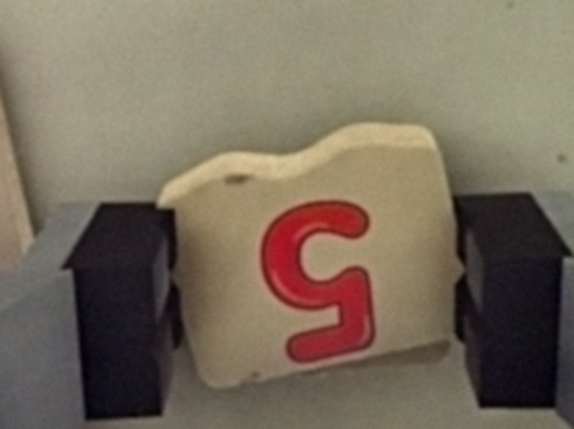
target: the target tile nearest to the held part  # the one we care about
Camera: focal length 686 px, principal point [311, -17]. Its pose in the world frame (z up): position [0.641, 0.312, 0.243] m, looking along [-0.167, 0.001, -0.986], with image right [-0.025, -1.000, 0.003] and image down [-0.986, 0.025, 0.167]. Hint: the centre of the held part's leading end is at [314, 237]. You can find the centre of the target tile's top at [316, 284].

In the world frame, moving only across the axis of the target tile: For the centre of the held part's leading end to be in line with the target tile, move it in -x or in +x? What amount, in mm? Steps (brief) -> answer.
Move right ≈ 0.2 mm, along [-0.01, -1.00, 0.00]
Move away from the camera ≈ 8.8 mm, along [-1.00, 0.01, 0.00]
x: 0.2 × -0.01 + 8.8 × -1.0 = -8.8 mm
Answer: -x, 8.8 mm

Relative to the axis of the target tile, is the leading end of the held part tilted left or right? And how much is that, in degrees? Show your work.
Leading end at [314, 237]
10 mm back along its center line: [316, 284]
If it were straight, that would be at [315, 283]
The difference has a component of 0.7 px right
At about 8.62 px/mm, that's 0.7 / 8.62 = 0.1 mm
Its tail end leans asin(0.1 / 10) = 1° that way, so its leading end points left
Answer: left, 1°

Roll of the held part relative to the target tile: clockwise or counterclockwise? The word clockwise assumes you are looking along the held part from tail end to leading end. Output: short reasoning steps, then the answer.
Across its leading end, its midline runs from [183, 267] to [448, 208]
Matched to the target tile, that would run from [179, 250] to [450, 224]
So it's rolled about 8° counterclockwise
Answer: counterclockwise

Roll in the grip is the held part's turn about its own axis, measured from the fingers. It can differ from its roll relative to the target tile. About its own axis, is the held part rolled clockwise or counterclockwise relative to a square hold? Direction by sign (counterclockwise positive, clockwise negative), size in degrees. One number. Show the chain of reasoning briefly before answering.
Across its leading end, its midline runs from [183, 267] to [448, 208]
Square in the fingers, that would run from [178, 240] to [450, 234]
So it's rolled about 12° counterclockwise
Answer: 12

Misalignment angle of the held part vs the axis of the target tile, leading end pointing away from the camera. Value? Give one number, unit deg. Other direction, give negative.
-1

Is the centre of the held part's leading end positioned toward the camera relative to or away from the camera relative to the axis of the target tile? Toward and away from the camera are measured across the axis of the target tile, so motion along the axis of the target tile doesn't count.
toward

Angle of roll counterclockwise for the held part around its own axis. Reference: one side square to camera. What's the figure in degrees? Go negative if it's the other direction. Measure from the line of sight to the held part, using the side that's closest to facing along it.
12

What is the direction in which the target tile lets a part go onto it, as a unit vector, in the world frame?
[0.00, 0.00, -1.00]

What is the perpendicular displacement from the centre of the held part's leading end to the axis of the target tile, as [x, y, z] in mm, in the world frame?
[-8.8, -0.1, 0.0]
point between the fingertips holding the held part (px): [316, 242]

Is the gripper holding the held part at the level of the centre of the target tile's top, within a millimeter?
no
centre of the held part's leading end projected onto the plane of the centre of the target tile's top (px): [314, 224]
